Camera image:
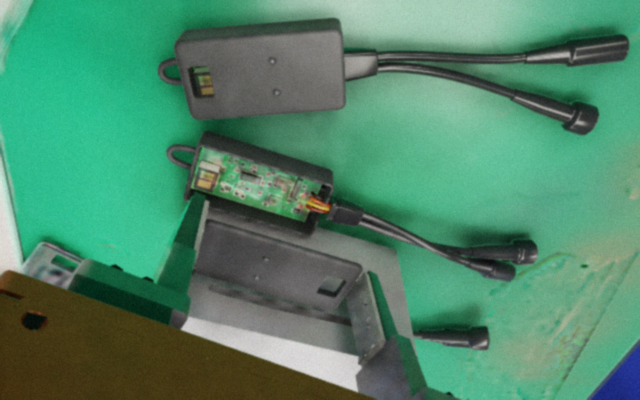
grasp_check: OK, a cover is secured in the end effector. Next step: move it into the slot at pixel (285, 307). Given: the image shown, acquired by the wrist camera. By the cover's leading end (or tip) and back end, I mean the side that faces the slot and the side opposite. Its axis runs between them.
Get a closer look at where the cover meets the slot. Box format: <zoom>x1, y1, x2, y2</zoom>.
<zoom>110, 60, 450, 400</zoom>
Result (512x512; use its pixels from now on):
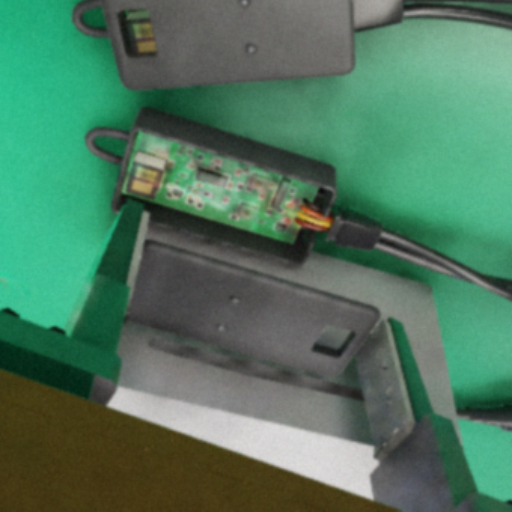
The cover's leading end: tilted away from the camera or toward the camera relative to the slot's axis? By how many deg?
away, 8.8 degrees
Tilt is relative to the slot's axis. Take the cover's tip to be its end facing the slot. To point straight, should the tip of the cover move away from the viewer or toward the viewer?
toward
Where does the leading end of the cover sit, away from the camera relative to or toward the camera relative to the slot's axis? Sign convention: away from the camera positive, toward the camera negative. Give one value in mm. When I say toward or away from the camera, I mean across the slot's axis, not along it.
0
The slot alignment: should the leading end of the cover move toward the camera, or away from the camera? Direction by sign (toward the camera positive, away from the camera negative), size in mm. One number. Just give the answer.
0
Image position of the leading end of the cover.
(229, 348)
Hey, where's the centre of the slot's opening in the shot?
(263, 372)
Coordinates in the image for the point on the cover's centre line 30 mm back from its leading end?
(259, 288)
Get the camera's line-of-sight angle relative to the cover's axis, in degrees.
35.8 degrees
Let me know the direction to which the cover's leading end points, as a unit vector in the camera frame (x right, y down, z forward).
[-0.35, 0.66, 0.67]
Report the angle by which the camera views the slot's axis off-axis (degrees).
44.1 degrees
